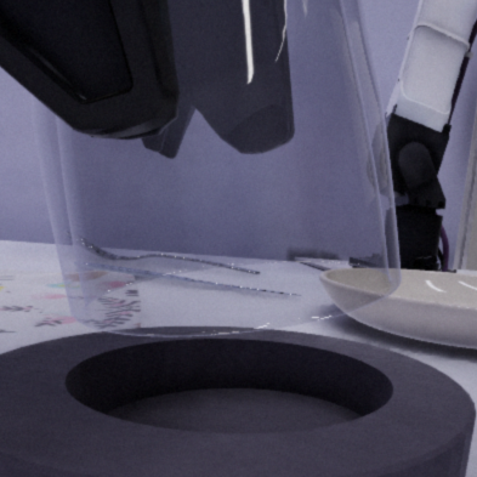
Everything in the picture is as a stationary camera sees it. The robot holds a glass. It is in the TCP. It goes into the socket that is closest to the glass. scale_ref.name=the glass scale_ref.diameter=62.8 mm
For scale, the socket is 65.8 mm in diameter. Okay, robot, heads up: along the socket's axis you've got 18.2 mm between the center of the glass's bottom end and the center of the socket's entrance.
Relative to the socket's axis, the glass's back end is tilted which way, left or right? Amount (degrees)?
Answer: Left, 10°
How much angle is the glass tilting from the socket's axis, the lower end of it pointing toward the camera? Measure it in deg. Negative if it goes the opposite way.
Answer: -4
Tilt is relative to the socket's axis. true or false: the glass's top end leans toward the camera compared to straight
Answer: true
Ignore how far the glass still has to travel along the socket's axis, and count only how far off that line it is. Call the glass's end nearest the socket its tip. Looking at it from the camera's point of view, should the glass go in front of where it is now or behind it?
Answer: behind
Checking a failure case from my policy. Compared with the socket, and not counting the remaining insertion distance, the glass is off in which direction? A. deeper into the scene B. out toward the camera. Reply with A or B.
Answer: B
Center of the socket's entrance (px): (242, 373)
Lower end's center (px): (246, 289)
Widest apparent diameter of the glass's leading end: 331 px
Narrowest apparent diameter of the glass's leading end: 69 px
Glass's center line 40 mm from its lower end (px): (211, 57)
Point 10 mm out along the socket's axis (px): (243, 327)
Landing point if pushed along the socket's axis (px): (244, 375)
